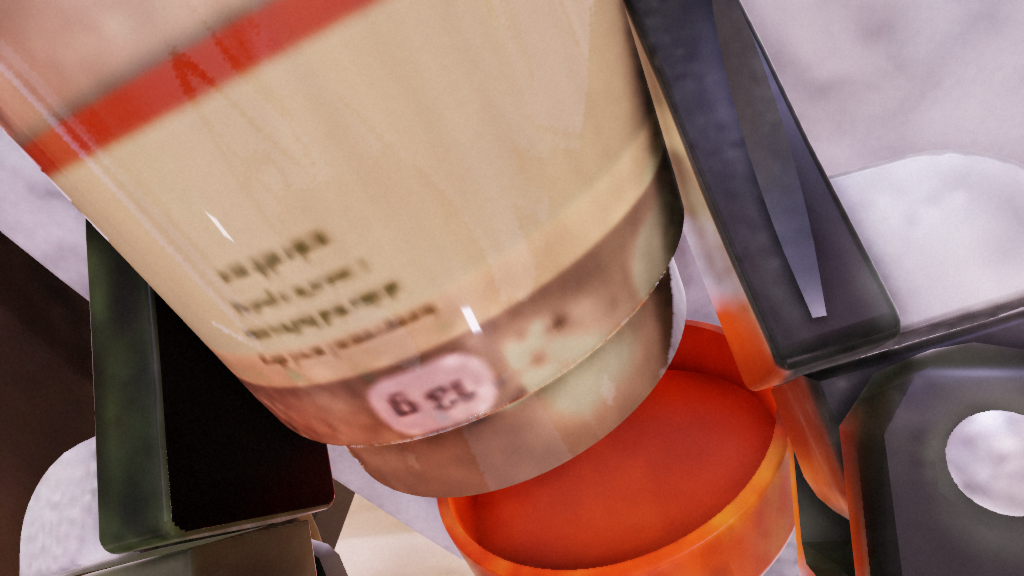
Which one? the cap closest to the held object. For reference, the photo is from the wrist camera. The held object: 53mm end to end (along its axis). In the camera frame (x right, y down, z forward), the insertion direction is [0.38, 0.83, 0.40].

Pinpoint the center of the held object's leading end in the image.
x=505, y=340
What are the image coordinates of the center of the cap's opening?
x=597, y=419
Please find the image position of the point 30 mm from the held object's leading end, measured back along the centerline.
x=361, y=85
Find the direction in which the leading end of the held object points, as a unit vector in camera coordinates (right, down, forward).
[0.41, 0.77, 0.50]
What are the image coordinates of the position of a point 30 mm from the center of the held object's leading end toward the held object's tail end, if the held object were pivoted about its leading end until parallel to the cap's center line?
x=376, y=75
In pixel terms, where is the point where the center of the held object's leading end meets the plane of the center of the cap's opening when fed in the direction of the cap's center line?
x=553, y=437
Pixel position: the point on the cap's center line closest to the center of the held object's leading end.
x=553, y=319
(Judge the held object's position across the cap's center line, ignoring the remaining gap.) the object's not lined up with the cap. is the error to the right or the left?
to the left
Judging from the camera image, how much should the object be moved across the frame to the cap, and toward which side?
5.7 mm toward the right
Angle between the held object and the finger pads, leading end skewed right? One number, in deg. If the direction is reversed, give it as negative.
+0.4
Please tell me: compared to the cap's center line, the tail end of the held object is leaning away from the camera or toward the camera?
toward
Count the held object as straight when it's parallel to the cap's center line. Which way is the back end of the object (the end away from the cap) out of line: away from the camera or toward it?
Toward it
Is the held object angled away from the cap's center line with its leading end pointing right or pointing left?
right
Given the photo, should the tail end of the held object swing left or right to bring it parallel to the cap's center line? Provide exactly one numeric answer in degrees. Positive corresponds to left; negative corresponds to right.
-2.7
